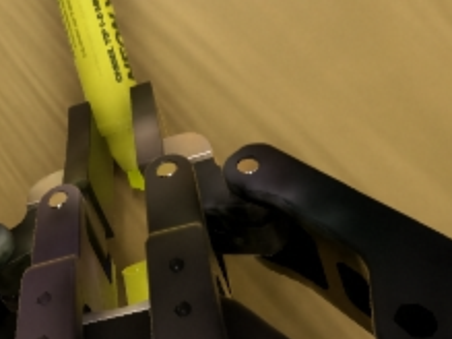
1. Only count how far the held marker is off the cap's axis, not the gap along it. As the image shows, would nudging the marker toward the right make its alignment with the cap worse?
Yes
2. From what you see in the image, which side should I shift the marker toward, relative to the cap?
The left
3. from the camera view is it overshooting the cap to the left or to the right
to the right
